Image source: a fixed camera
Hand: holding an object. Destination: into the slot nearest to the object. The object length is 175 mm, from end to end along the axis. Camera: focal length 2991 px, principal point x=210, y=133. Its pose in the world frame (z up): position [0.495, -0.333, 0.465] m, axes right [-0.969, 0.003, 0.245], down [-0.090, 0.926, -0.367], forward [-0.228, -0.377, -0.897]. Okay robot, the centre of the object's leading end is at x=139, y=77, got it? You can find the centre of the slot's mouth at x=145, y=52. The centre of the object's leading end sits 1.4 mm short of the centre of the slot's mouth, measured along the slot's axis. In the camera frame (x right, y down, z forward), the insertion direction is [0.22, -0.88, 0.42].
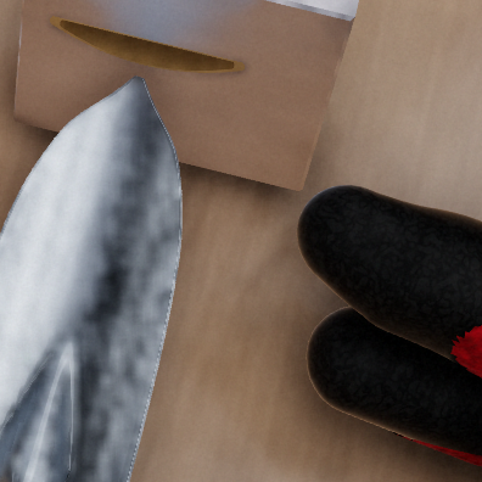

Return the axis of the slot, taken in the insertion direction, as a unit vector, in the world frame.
[-0.23, -0.97, 0.00]

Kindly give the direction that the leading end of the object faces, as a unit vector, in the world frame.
[-0.23, -0.96, 0.13]

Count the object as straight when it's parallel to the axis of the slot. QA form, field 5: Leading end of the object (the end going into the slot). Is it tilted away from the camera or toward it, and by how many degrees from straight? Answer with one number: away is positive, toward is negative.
-7°

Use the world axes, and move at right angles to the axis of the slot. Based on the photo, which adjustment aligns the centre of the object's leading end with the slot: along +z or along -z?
+z

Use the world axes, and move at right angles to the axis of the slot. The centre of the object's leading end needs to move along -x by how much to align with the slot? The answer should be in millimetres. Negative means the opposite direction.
-1

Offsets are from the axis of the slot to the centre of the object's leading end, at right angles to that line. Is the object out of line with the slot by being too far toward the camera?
No

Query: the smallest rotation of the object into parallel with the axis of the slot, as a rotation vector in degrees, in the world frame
[7, -2, 0]
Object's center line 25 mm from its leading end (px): x=98, y=221
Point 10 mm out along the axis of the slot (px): x=131, y=107
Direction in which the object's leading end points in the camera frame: [0.26, -0.92, 0.31]
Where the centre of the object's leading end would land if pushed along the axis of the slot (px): x=141, y=69
